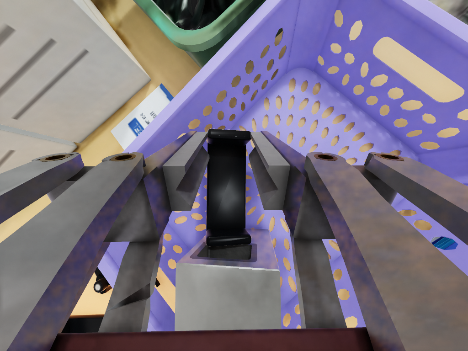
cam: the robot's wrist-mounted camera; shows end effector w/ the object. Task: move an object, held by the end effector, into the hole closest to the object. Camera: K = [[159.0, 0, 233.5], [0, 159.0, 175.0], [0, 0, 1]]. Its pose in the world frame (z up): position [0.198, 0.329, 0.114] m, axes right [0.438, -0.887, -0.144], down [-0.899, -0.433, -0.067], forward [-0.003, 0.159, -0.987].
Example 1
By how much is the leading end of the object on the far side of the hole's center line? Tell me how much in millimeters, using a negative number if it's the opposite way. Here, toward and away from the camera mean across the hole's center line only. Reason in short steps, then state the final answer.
Leading end at (227, 240), hole at (226, 250)
Gap along the axis ≈ 1.3 mm
Pushed straight in, it lands at (227, 242)
Its miss has a component of 7.6 px to the far side
Scale that way ≈ 0.57 px/mm
Offset = 7.6 / 0.57 = 13.3 mm
Answer: +13.3
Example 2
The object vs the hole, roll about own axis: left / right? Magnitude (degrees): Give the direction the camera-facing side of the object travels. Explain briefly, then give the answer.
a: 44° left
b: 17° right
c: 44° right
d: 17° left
Across its leading end, its midline runs from (205, 241) to (248, 239)
Matched to the hole, that would run from (206, 239) to (248, 241)
So it's rolled about 17° right
Answer: b
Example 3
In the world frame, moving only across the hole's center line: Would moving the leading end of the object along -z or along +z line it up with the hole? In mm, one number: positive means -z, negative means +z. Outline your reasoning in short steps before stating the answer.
Move right ≈ -0.6 mm, along [0.44, -0.88, -0.19]
Move to the far side ≈ -13.4 mm, along [-0.08, 0.17, -0.98]
z: -0.6 × -0.19 + -13.4 × -0.98 = 13.2 mm
Answer: -13.2
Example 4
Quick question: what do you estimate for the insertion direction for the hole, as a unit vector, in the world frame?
[-0.89, -0.45, 0.00]
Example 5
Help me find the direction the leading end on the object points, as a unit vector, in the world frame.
[-0.90, -0.43, -0.01]
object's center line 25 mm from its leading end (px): (227, 204)
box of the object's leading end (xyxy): [205, 234, 252, 247]
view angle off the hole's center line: 69°
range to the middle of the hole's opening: 10.9 cm
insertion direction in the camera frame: [0.01, 1.00, -0.07]
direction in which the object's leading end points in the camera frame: [-0.01, 1.00, -0.05]
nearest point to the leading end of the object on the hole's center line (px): (226, 247)
